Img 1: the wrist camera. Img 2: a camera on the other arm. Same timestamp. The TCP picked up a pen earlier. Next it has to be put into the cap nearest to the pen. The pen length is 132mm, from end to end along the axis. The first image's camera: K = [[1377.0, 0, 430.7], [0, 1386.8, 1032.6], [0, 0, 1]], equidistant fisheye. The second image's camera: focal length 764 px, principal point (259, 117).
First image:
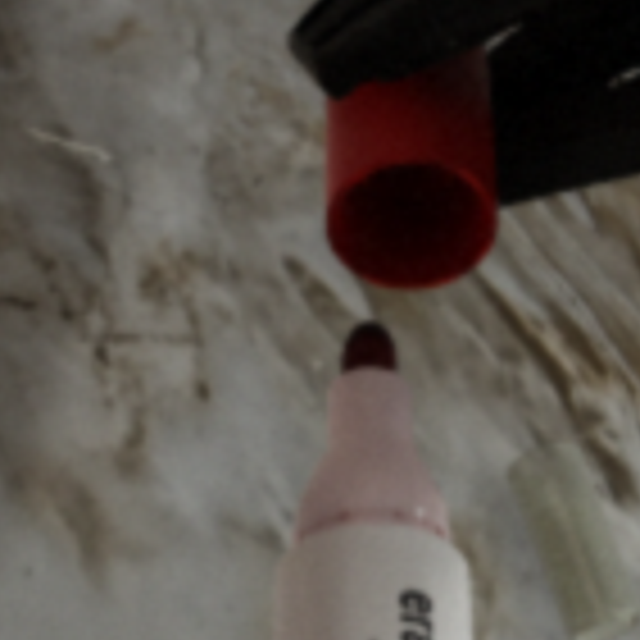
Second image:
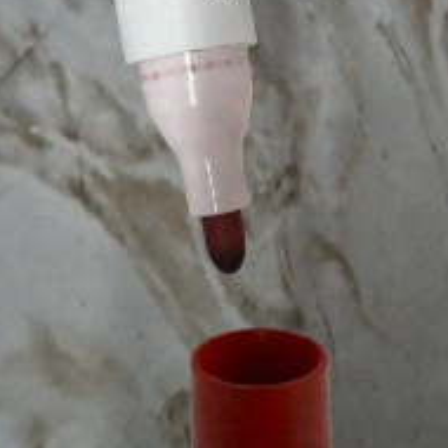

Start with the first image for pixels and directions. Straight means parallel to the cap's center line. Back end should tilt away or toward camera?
toward
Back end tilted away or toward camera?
away
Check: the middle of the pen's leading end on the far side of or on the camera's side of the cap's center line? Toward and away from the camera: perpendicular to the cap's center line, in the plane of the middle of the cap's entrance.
Far side
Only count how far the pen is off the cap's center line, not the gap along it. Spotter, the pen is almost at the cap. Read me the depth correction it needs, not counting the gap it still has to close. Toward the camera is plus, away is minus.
+5.8 mm
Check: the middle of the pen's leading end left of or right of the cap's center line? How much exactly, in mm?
Left, 4.0 mm
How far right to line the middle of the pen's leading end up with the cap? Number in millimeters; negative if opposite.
4.0
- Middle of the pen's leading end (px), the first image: (369, 324)
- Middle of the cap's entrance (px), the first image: (411, 226)
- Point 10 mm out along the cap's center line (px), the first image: (414, 290)
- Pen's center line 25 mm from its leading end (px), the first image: (371, 557)
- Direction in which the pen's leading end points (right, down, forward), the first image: [-0.03, -0.98, 0.20]
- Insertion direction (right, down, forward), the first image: [-0.03, -0.93, 0.37]
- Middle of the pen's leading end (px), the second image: (231, 274)
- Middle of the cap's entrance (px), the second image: (259, 355)
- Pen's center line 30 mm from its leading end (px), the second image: (187, 25)
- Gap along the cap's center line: 7.4 mm
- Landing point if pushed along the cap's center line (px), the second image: (232, 332)
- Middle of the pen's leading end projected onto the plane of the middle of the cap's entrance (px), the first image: (368, 276)
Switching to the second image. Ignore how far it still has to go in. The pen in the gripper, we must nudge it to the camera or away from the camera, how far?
To the camera, 6.4 mm.
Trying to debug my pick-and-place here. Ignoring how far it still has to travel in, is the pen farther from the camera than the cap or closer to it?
Farther
